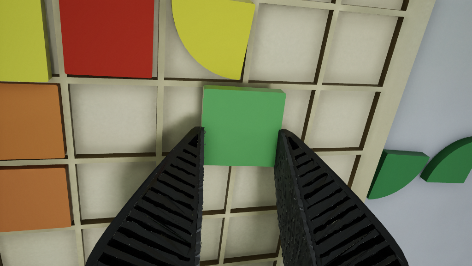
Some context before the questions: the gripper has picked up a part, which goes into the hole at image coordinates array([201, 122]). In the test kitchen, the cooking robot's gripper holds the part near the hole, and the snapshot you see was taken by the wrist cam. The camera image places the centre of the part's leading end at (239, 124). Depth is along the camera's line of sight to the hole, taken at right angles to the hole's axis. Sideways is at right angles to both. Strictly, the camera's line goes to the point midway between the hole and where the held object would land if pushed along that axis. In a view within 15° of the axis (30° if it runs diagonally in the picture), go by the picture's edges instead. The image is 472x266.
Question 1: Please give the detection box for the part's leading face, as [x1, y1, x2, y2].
[199, 84, 282, 160]
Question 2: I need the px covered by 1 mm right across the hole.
2.7
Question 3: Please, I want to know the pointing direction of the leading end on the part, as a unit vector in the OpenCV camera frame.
[-0.13, -0.37, 0.92]
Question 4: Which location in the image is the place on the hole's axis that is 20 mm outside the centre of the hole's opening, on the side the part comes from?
(211, 148)
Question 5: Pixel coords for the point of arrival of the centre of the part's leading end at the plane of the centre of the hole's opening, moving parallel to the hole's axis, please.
(230, 109)
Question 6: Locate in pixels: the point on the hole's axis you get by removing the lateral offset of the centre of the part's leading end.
(207, 138)
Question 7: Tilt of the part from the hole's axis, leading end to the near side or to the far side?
far side
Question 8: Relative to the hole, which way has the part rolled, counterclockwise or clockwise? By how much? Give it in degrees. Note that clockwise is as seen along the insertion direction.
counterclockwise, 0.7°
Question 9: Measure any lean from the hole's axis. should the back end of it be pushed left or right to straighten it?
right
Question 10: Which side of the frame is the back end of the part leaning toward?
Left
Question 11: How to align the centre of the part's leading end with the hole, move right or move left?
left
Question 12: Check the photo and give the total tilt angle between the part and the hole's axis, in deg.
8.8°
